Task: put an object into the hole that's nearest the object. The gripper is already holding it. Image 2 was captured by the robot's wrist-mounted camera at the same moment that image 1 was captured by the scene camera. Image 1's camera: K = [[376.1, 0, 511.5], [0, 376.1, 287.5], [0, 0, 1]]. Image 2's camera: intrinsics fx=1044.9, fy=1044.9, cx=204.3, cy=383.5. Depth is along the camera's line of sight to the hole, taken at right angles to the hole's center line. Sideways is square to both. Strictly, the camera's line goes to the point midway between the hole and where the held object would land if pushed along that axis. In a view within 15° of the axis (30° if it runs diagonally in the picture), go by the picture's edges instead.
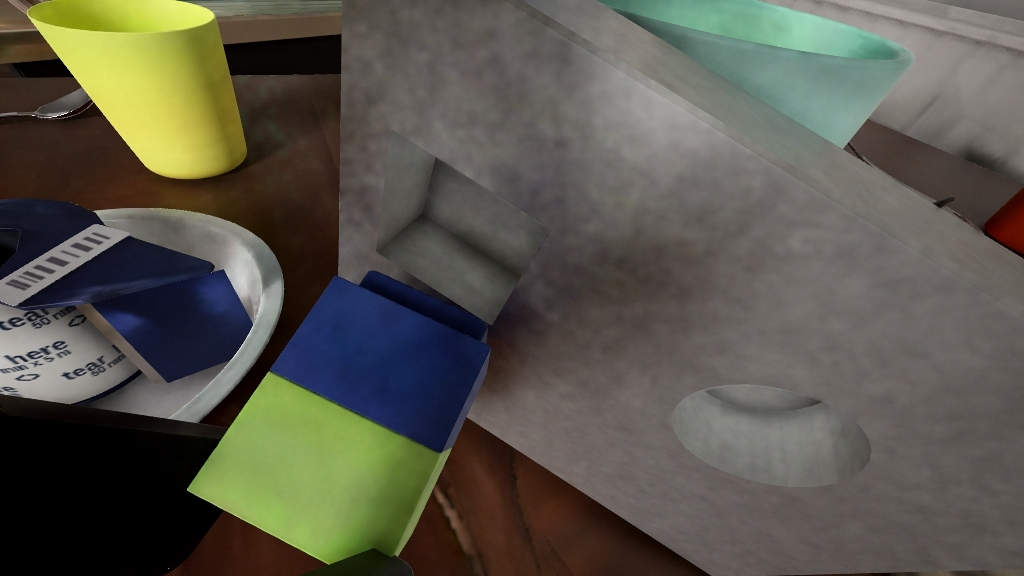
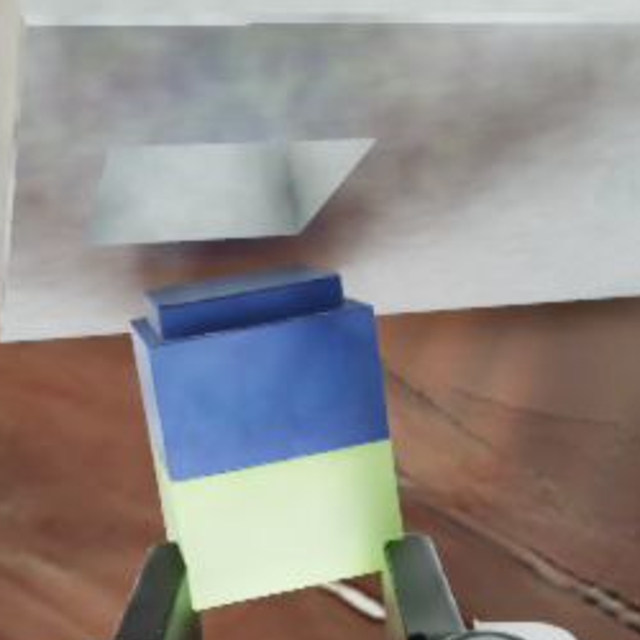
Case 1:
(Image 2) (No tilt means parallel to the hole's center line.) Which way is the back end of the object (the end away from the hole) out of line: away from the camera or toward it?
Away from the camera

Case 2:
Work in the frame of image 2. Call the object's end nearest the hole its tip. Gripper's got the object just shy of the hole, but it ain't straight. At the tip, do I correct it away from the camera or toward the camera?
Away

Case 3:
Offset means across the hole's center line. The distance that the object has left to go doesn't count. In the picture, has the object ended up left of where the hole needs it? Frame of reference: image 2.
No

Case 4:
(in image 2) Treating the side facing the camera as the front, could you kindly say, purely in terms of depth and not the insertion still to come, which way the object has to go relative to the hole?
Toward the front

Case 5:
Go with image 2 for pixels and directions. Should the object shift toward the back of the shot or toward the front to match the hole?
Toward the front

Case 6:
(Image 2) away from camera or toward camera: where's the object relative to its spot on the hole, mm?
away from camera, 14.2 mm
